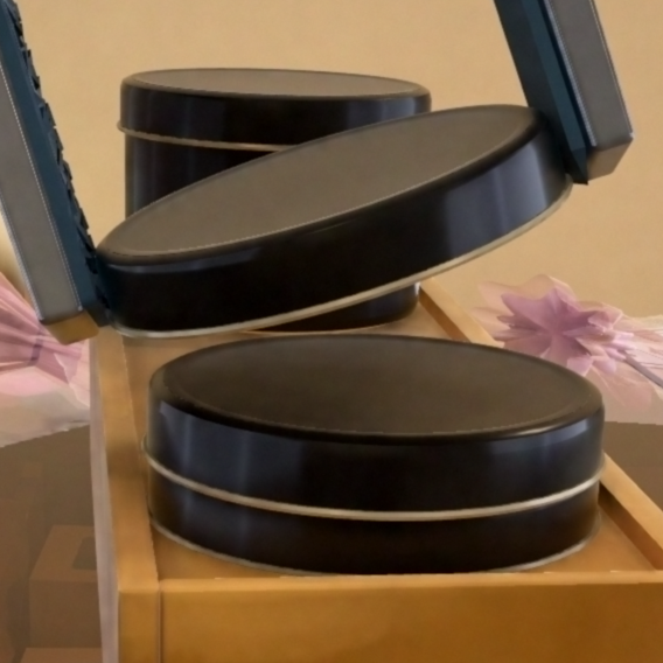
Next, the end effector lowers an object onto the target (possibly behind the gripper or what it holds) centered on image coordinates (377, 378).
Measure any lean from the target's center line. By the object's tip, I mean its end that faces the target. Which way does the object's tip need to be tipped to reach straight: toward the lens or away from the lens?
Toward the lens, by 3°.
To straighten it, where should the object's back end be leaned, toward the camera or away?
It should be leaned away from the camera.
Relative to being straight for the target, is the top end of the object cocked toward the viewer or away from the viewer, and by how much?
Toward the viewer, 3°
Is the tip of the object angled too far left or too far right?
Too far right
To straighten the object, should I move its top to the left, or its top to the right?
Top to the right
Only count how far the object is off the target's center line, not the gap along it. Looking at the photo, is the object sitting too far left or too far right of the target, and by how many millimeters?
Too far left, 6 mm
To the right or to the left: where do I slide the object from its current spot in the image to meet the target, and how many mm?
To the right, 6 mm
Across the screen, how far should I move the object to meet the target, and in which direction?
6 mm to the right
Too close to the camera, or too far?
Too close.
